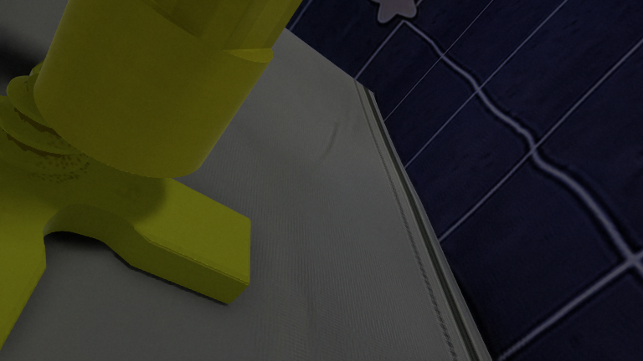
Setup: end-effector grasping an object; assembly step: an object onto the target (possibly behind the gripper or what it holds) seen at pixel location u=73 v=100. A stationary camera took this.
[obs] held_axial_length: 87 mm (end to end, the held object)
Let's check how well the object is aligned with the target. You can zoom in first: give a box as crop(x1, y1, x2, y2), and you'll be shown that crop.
crop(0, 0, 260, 260)
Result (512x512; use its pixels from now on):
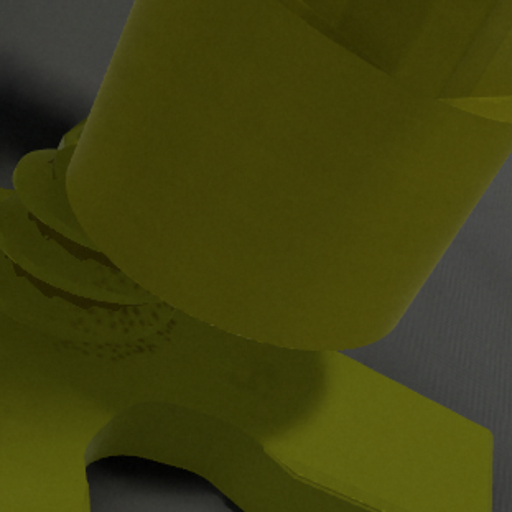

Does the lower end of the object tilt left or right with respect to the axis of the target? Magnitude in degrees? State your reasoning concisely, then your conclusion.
Lower end at (253, 238)
30 mm back along its center line: (361, 37)
If it were straight, that would be at (376, 47)
The difference has a component of 18.0 px left
At about 9.73 px/mm, that's 18.0 / 9.73 = 1.8 mm
Its top leans asin(1.8 / 30) = 3° that way, so its lower end points right
Final answer: right, 3°

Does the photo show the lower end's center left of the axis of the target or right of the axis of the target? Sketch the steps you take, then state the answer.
Lower end at (253, 238), target at (143, 198)
Gap along the axis ≈ 2.4 mm
Pushed straight on, it lands at (244, 252)
Its miss has a component of 114.7 px right
Scale that way ≈ 9.07 px/mm
Offset = 114.7 / 9.07 = 12.6 mm
Final answer: right
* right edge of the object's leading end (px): (401, 309)
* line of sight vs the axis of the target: 58°
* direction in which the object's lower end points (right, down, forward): [-0.59, 0.70, 0.40]
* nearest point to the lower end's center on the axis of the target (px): (152, 183)
